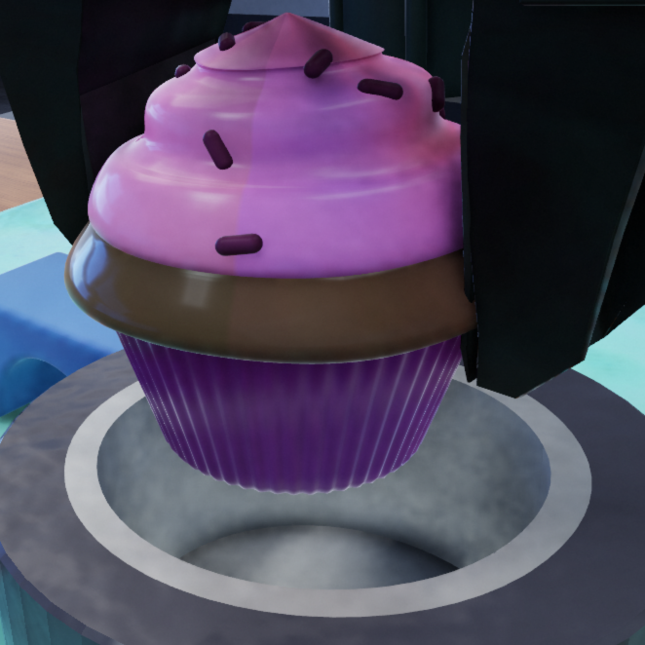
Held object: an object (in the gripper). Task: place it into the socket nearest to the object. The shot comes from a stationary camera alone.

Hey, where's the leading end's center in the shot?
(289,432)

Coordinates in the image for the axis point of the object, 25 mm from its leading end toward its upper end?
(287,241)

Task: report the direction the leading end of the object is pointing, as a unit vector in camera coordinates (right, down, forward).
[0.09, 0.93, 0.36]

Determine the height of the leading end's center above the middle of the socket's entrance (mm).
3

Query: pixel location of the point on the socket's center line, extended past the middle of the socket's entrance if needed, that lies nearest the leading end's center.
(311,429)

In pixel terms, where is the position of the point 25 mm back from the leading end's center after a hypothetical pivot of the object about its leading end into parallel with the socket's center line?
(282,242)

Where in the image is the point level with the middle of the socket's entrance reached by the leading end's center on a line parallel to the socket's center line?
(289,452)

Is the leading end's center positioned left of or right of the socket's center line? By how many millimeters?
3 mm left

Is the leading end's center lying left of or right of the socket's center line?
left

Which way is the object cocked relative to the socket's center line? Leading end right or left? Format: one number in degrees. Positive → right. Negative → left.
-1

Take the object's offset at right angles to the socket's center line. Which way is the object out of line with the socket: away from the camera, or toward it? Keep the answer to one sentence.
It is out of line toward the camera.

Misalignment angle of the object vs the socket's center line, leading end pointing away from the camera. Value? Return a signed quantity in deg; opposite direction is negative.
-1
